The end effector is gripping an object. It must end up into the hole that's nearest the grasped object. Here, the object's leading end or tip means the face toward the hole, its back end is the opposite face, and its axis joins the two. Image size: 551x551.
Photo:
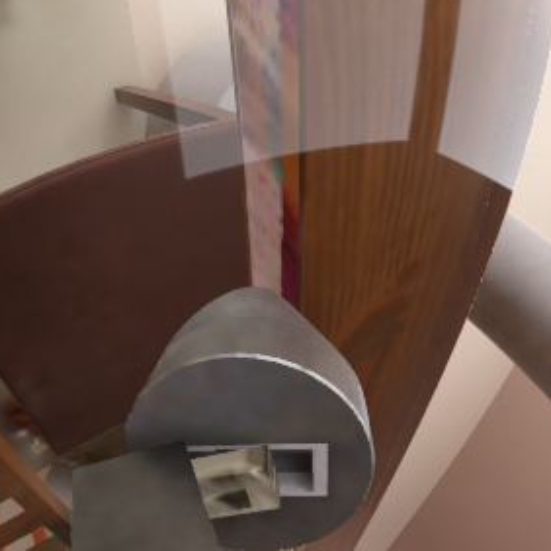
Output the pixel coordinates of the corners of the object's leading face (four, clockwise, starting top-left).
(142, 469), (267, 444), (279, 482), (161, 503)

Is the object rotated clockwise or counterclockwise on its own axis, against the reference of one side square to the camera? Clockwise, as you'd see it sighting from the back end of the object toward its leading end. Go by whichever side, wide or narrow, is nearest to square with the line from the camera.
Counterclockwise

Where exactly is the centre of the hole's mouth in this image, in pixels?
(245, 471)

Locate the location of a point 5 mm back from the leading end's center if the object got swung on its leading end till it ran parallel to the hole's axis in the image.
(206, 492)

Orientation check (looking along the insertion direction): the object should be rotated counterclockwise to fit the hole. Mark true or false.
False

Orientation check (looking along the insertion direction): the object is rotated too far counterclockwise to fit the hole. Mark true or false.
True

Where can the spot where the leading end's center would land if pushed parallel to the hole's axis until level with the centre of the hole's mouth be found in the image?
(211, 471)

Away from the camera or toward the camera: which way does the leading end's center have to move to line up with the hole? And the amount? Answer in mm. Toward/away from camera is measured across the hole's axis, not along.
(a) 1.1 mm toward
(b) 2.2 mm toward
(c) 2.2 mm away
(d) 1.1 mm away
b

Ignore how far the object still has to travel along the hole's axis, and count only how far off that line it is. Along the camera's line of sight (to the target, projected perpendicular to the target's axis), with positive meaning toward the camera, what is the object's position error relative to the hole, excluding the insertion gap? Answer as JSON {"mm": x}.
{"mm": -2.2}

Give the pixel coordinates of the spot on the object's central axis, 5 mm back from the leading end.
(208, 492)

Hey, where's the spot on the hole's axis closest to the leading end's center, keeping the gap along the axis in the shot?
(244, 475)

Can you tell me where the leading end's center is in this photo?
(210, 476)

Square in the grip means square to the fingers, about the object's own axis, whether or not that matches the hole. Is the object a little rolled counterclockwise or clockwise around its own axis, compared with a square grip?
Counterclockwise
